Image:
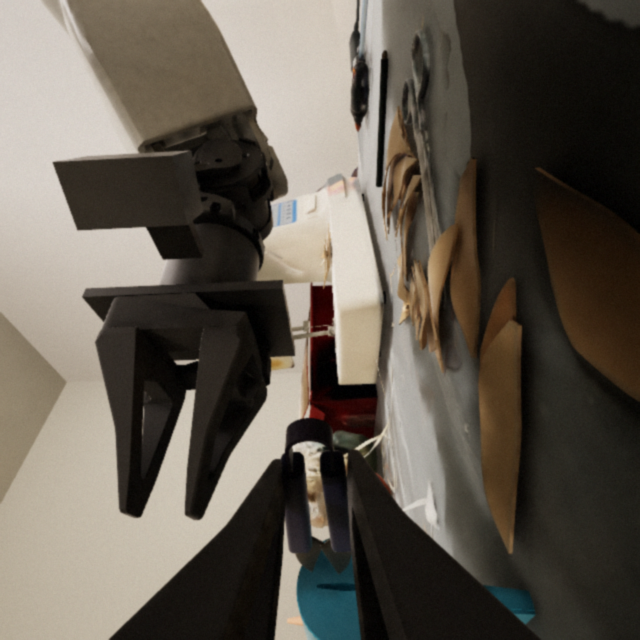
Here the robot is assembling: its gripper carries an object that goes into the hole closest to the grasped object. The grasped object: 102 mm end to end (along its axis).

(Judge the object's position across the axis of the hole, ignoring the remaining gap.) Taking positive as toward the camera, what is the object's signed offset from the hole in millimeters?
-4 mm

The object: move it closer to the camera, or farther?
Closer

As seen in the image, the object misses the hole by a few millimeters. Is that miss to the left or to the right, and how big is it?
To the left, 8 mm
